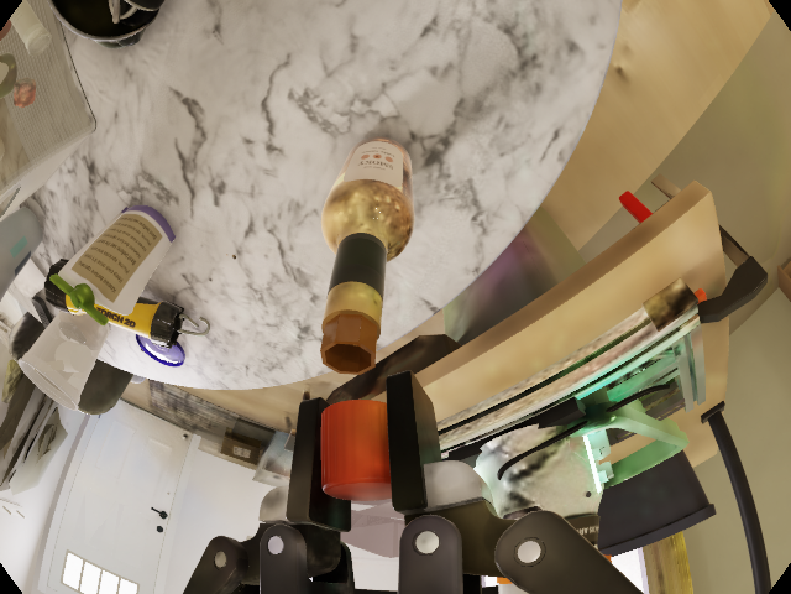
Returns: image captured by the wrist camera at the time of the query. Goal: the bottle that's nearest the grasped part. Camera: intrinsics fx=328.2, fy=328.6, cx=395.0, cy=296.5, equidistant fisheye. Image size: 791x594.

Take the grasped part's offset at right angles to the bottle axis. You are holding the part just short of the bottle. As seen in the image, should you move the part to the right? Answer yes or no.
No
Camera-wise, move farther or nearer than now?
Farther
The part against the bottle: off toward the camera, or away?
toward the camera
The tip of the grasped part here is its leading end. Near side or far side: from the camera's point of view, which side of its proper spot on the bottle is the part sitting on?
Near side
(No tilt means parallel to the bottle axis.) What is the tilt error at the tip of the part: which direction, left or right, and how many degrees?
Left, 3.2°
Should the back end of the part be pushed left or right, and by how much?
Left, 3.2°
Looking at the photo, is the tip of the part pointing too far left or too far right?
It's pointing too far left.
